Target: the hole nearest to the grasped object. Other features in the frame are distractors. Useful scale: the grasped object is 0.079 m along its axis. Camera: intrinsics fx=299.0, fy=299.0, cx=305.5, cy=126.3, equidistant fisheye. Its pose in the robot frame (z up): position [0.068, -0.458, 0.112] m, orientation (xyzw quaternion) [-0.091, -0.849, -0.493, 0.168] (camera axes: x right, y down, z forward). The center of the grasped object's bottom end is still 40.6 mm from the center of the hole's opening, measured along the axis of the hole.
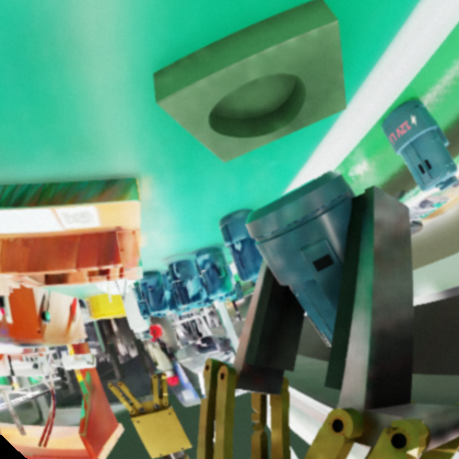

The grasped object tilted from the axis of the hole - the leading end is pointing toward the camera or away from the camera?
toward
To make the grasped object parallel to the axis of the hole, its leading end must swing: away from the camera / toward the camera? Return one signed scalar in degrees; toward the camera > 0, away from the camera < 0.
-18
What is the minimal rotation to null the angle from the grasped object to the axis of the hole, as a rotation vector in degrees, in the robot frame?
[17, 8, 0]
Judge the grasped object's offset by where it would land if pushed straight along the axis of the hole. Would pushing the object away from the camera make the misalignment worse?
Yes
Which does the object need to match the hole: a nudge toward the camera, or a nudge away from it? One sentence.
It needs a nudge toward the camera.
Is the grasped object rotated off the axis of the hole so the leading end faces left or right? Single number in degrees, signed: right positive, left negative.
-6
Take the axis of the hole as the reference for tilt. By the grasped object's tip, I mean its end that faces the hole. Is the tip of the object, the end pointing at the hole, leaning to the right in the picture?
No
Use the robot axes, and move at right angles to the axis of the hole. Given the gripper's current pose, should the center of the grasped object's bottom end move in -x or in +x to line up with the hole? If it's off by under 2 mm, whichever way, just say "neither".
neither
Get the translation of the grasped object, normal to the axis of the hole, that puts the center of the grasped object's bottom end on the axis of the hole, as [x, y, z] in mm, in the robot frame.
[-0.4, -2.8, 0.0]
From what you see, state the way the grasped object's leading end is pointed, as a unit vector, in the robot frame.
[0.14, -0.29, -0.95]
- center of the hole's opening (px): [260, 110]
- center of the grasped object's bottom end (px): [290, 191]
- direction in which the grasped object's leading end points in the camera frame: [-0.48, -0.87, 0.15]
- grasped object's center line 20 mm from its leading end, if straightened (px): [309, 235]
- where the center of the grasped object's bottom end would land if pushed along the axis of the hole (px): [260, 113]
